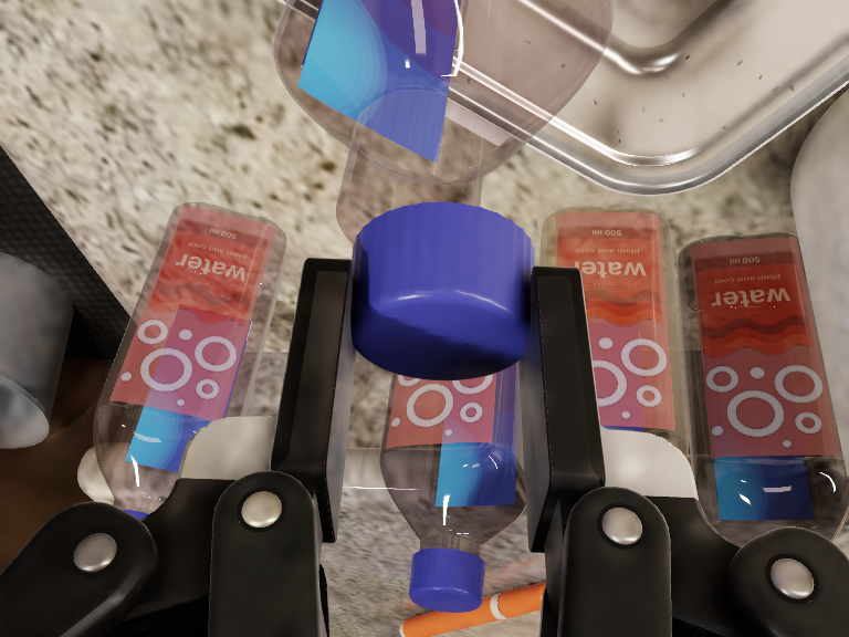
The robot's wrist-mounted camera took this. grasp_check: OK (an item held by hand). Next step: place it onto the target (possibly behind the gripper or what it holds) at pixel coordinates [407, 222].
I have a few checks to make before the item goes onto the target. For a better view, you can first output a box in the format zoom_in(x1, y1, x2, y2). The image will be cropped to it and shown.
zoom_in(260, 40, 610, 390)
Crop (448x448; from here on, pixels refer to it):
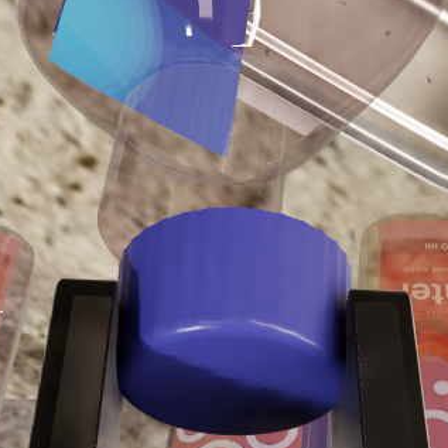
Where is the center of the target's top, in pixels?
x=188, y=232
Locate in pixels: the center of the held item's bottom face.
x=234, y=278
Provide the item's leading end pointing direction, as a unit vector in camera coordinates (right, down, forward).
[0.04, -0.87, 0.49]
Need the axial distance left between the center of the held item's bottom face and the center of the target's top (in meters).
0.0089
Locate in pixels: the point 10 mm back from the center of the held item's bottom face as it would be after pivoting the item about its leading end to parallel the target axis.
x=227, y=338
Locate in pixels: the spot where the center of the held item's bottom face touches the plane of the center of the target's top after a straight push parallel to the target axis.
x=241, y=228
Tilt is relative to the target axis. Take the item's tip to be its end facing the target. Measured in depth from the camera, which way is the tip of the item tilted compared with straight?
Toward the camera
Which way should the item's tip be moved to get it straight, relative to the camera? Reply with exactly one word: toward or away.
away
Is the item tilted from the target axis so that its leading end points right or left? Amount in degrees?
4° left
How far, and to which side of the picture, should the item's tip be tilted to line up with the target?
4° to the right
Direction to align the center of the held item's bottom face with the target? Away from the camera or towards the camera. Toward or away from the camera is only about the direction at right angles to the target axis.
away
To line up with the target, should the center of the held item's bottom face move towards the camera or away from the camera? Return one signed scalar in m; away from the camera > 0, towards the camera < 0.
0.0024
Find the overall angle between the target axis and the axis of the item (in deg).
7
